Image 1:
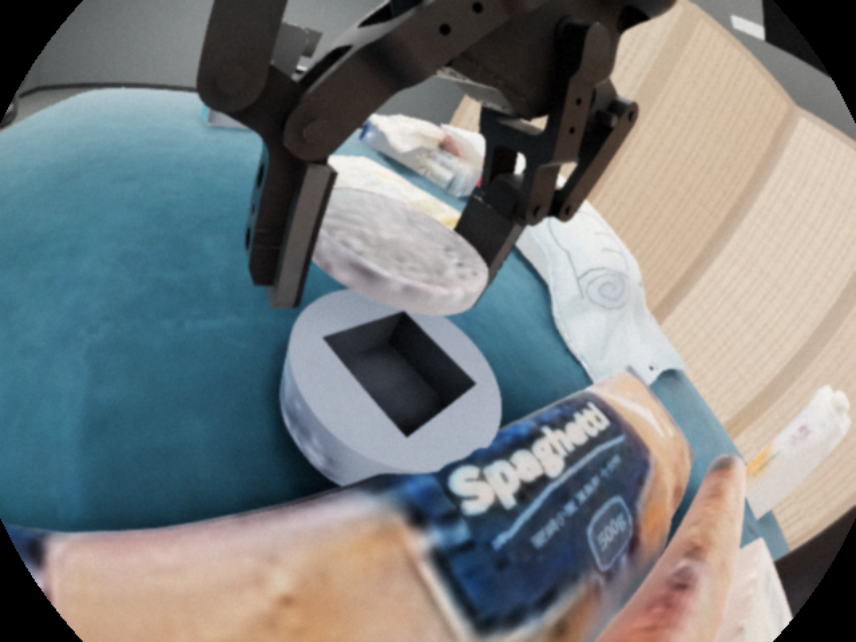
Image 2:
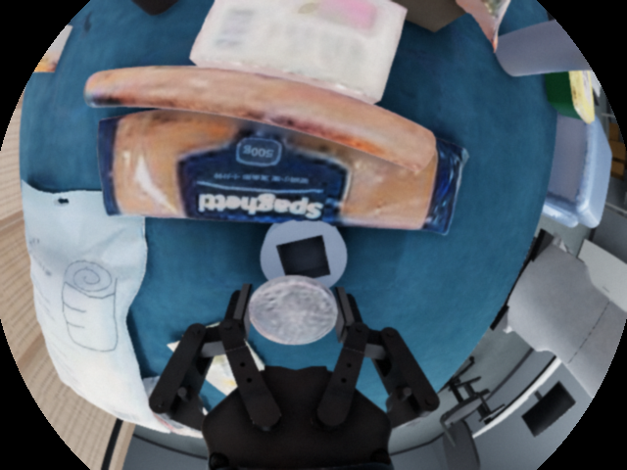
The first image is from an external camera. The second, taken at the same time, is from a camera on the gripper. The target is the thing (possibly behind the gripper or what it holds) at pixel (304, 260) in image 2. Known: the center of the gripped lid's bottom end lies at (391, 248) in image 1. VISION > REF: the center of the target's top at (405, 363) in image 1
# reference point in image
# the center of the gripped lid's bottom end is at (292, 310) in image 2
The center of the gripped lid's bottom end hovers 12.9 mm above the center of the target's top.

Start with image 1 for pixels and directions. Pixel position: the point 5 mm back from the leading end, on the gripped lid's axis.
(398, 234)

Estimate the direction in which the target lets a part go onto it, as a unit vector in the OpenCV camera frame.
[-0.44, 0.71, 0.55]

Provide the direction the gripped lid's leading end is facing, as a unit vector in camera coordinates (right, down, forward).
[-0.44, 0.72, 0.53]

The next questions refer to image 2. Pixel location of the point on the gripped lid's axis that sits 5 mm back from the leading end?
(292, 315)

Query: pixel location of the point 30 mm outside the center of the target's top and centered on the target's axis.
(307, 286)

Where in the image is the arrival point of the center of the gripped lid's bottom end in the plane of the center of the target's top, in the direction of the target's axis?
(292, 299)

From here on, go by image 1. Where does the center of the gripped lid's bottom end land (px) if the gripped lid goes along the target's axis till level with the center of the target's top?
(376, 280)

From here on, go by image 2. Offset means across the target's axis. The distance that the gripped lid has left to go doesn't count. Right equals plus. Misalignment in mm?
-10 mm

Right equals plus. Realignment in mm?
10 mm

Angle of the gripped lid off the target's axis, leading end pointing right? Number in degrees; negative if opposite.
1

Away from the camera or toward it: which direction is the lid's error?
Away from the camera.

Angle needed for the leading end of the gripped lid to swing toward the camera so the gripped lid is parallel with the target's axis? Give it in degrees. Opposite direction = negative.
-1

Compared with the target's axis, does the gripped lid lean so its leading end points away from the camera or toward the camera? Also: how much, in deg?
Toward, 1°

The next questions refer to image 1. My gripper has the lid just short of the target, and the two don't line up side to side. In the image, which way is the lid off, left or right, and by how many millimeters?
Left, 18 mm

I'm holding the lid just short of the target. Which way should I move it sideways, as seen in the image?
Right.
